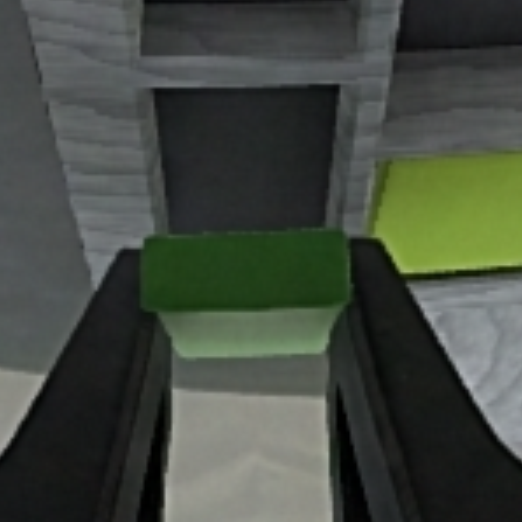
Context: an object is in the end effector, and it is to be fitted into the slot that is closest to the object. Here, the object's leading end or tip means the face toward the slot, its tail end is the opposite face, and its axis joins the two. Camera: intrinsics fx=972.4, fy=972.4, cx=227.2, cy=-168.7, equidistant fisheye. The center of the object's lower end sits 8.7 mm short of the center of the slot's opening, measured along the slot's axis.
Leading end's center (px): [247, 273]
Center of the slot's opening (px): [248, 209]
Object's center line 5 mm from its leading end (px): [249, 315]
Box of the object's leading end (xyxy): [140, 225, 347, 304]
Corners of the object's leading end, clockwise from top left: [140, 233], [347, 225], [322, 298], [178, 304]
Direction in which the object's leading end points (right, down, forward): [-0.03, -0.80, 0.60]
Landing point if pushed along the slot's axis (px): [246, 209]
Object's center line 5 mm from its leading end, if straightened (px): [248, 311]
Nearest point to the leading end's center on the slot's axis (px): [250, 273]

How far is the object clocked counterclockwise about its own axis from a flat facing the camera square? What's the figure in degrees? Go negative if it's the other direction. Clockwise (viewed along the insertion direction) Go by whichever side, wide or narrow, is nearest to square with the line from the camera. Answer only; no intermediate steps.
1

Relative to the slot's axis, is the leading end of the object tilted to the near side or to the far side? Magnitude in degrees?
18° to the near side

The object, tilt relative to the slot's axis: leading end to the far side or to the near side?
Near side
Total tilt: 18°
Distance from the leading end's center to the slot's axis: 0 mm
